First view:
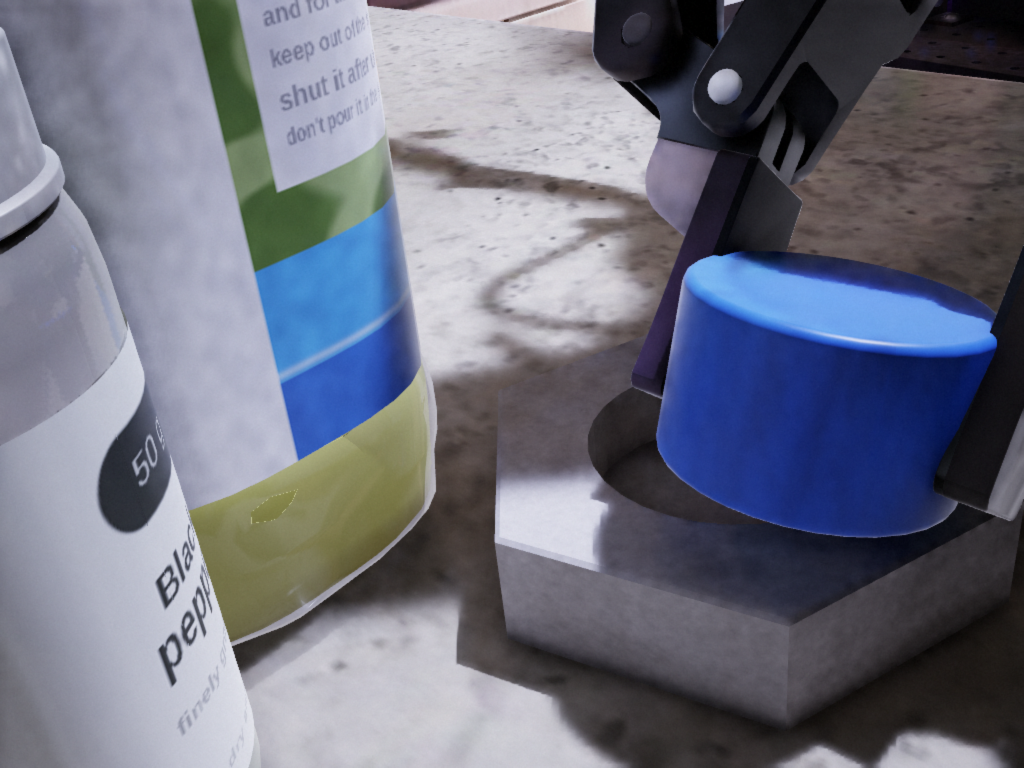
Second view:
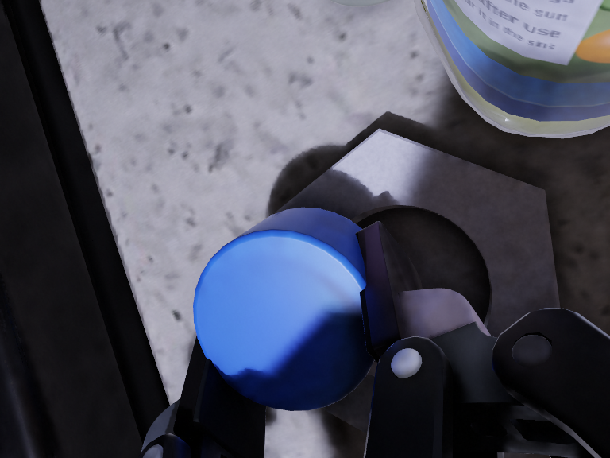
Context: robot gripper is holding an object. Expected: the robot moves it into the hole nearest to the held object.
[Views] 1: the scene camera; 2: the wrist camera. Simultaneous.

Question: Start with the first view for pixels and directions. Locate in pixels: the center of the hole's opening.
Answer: (730, 436)

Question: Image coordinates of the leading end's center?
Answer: (802, 467)

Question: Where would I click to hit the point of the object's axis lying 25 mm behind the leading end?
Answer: (838, 299)

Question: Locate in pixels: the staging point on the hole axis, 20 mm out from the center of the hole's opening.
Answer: (730, 326)

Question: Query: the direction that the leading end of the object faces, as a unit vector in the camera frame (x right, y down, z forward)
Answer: [-0.10, 0.92, 0.37]

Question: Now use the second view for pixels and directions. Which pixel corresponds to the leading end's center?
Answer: (310, 285)

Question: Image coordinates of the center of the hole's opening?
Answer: (397, 293)

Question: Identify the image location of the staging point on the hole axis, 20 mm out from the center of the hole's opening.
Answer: (386, 303)

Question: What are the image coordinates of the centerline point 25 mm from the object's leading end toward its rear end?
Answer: (283, 323)

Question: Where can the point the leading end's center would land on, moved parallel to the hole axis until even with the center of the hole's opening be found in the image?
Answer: (318, 282)

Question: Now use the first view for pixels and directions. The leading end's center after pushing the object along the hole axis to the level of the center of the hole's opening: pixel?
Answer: (800, 509)

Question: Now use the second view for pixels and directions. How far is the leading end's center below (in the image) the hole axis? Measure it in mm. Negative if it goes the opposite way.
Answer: -2

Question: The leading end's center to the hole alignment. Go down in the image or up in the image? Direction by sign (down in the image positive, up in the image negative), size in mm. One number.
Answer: 2

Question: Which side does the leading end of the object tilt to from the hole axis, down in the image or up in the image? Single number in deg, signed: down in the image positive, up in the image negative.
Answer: -13.7

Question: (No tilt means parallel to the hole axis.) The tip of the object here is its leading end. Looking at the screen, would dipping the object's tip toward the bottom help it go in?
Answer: Yes

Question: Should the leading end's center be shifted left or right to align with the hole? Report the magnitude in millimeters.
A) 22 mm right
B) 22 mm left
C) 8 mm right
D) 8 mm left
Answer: A

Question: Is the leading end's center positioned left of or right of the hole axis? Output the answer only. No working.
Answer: left

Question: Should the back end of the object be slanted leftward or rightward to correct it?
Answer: It should be slanted leftward.

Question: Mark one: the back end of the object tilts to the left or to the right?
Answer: right
